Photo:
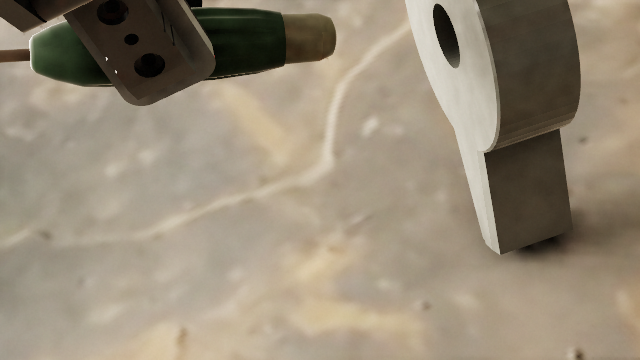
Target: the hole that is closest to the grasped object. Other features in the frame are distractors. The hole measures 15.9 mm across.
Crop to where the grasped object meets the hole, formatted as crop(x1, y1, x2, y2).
crop(230, 0, 550, 320)
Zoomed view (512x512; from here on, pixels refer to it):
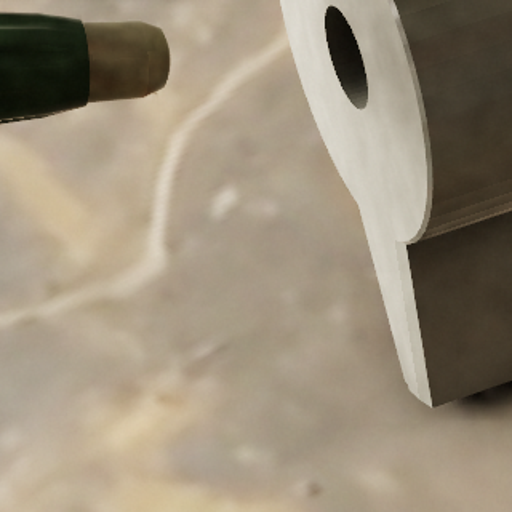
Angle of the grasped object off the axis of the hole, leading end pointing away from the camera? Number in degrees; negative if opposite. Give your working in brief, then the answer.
If it were straight, the grasped object would be seen about 78° from end-on
It's seen about 78° from end-on
Its rear end leans 78 - 78 = 0°
Answer: 0
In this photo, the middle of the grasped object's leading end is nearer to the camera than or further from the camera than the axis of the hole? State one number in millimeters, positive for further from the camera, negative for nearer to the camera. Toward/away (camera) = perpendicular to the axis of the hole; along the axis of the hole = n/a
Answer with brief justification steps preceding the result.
Leading end at (168, 57), hole at (346, 57)
Gap along the axis ≈ 26.4 mm
Pushed straight in, it lands at (339, 3)
Its miss has a component of 9.3 px nearer to the camera
Scale that way ≈ 1.93 px/mm
Offset = 9.3 / 1.93 = 4.8 mm
Answer: -4.8
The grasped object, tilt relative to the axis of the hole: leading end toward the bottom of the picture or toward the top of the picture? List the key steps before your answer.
Leading end at (168, 57)
20 mm back along its center line: (29, 65)
If it were straight, that would be at (35, 99)
The difference has a component of 33.6 px toward the top of the picture
At about 7.13 px/mm, that's 33.6 / 7.13 = 4.7 mm
Its rear end leans asin(4.7 / 20) = 14° that way, so its leading end points toward the bottom of the picture
Answer: down
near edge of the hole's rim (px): (361, 53)
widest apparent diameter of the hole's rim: 109 px
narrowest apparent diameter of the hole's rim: 30 px
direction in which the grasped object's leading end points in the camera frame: [0.98, -0.08, 0.19]
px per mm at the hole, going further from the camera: 1.9
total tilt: 14°
